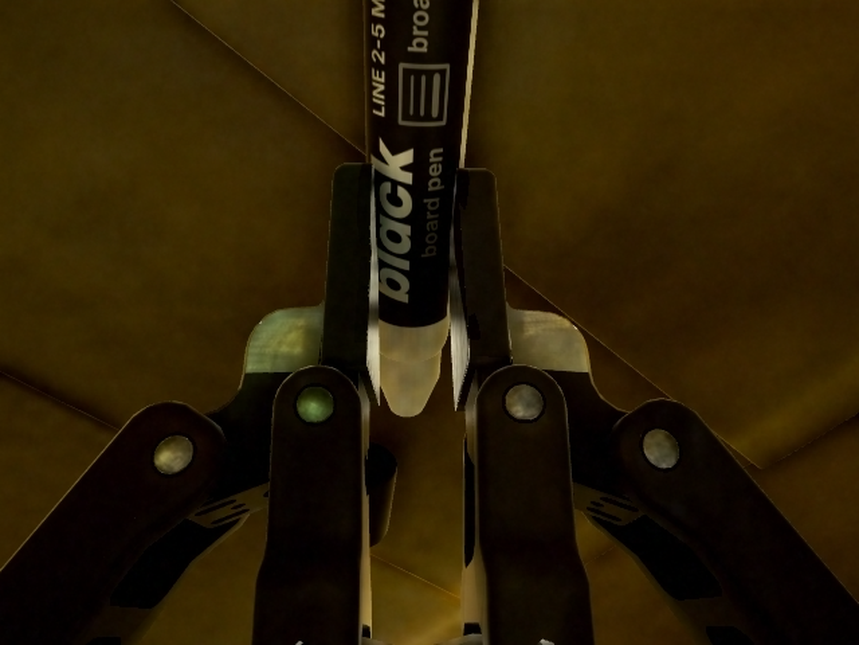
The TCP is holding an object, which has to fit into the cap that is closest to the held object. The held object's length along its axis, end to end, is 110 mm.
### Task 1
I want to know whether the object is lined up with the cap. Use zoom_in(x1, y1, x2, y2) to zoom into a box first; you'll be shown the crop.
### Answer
zoom_in(240, 240, 570, 570)
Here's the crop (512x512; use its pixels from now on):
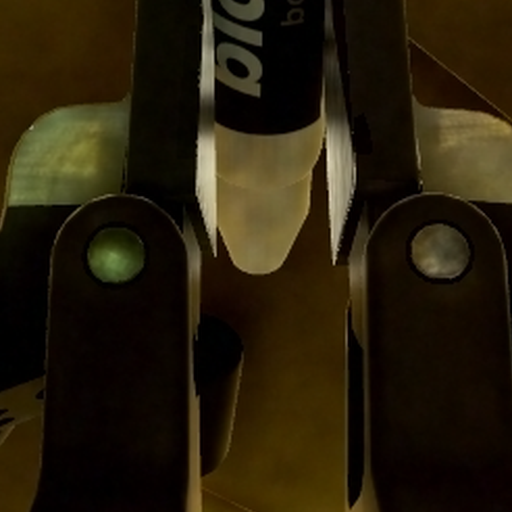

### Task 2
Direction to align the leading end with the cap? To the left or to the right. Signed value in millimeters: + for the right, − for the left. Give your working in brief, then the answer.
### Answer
Leading end at (258, 256), cap at (199, 345)
Gap along the axis ≈ 25.0 mm
Pushed straight in, it lands at (227, 370)
Its miss has a component of 33.3 px to the right
Scale that way ≈ 5.99 px/mm
Offset = 33.3 / 5.99 = 5.6 mm
Answer: -5.6

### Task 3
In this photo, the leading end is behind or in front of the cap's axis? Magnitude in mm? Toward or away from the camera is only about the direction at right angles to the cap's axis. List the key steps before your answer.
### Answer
Leading end at (258, 256), cap at (199, 345)
Gap along the axis ≈ 25.0 mm
Pushed straight in, it lands at (227, 370)
Its miss has a component of 16.8 px toward the viewer
Scale that way ≈ 4.43 px/mm
Offset = 16.8 / 4.43 = 3.8 mm
Answer: 3.8 mm in front

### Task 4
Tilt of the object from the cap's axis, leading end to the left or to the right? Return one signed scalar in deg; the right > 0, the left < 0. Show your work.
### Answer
Leading end at (258, 256)
30 mm back along its center line: (263, 89)
If it were straight, that would be at (302, 89)
The difference has a component of 37.4 px to the left
At about 7.41 px/mm, that's 37.4 / 7.41 = 5.0 mm
Its back end leans asin(5.0 / 30) = 10° that way, so its leading end points to the right
Answer: +10

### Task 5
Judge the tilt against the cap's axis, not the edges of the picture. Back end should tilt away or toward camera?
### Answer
away

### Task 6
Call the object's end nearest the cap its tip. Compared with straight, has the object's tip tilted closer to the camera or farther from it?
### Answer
Farther from the camera.

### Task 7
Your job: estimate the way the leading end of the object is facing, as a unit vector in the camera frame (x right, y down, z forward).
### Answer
[-0.05, 0.82, 0.57]

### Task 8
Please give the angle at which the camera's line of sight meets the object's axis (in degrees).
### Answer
48

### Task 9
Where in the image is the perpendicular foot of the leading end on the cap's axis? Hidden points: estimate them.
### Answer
(226, 231)
